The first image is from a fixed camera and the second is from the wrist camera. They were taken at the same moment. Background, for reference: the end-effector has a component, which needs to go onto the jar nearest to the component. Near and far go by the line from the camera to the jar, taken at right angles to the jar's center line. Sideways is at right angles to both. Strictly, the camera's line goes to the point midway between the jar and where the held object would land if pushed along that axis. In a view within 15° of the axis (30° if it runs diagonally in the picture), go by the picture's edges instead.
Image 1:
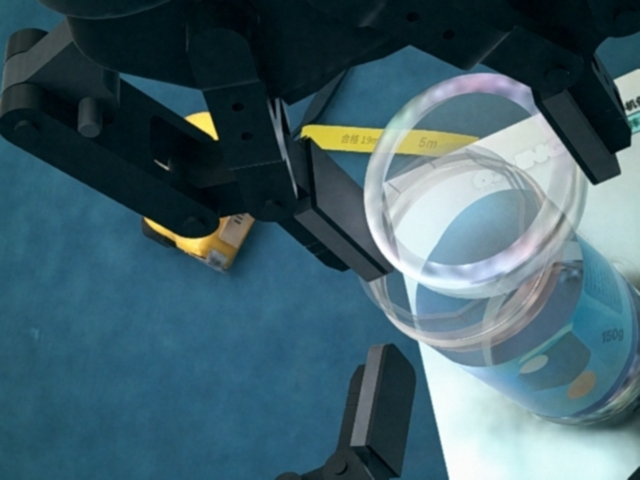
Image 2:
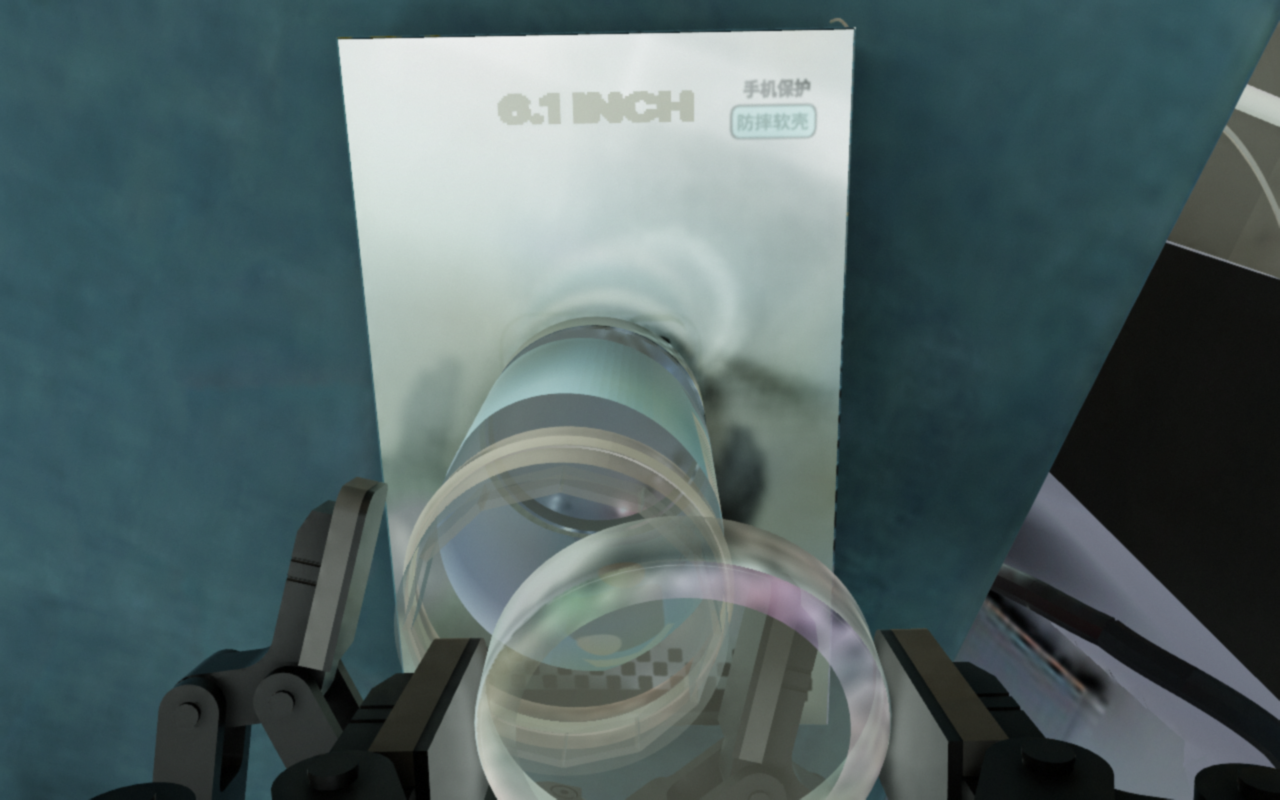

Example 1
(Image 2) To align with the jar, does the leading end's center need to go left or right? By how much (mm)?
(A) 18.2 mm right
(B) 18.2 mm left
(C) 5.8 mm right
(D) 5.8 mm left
B

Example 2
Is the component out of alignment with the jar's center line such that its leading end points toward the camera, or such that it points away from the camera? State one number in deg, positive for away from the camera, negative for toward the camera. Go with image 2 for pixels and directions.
-5

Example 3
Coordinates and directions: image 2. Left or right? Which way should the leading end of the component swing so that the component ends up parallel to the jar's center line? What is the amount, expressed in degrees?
1° right

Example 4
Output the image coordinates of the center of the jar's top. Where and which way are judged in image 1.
(438, 230)

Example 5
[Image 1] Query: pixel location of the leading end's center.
(480, 191)

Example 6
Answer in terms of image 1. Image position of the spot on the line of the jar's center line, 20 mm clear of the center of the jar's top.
(404, 203)

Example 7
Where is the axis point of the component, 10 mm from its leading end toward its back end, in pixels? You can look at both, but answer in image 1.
(465, 179)

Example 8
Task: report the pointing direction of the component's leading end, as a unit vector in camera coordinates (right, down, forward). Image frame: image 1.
[0.48, 0.26, 0.84]

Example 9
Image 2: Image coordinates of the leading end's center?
(680, 686)

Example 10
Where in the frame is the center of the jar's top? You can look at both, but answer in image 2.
(560, 629)

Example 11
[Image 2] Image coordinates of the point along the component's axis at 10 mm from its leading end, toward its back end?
(683, 735)

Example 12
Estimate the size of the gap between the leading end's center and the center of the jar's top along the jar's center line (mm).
13.4

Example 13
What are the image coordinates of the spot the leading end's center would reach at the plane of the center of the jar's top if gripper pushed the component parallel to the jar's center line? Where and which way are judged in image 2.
(678, 637)

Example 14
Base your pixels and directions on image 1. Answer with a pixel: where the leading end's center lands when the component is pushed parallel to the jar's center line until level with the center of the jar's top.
(501, 210)
